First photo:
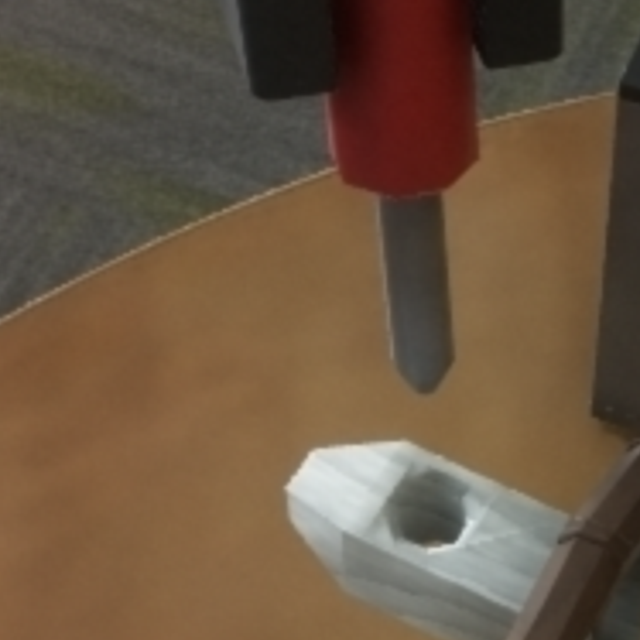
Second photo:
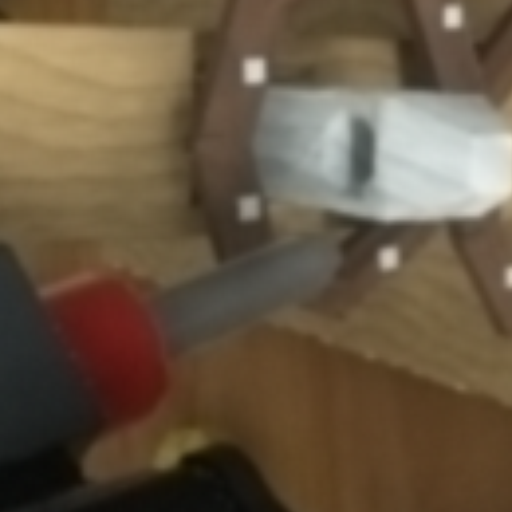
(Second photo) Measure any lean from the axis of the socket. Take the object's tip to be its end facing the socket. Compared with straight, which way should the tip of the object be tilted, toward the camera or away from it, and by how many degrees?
Toward the camera, 9°
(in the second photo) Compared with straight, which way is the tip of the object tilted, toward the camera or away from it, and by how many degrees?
Away from the camera, 9°
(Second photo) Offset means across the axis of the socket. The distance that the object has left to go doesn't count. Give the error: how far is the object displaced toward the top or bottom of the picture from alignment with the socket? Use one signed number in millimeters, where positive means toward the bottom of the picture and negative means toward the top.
+10 mm
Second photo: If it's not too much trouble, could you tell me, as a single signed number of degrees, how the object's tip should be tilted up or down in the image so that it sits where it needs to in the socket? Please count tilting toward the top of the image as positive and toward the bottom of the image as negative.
-14°
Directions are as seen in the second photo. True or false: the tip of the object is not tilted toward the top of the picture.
False
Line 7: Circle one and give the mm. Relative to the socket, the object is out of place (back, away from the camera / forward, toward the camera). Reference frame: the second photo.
Forward, toward the camera, 5 mm
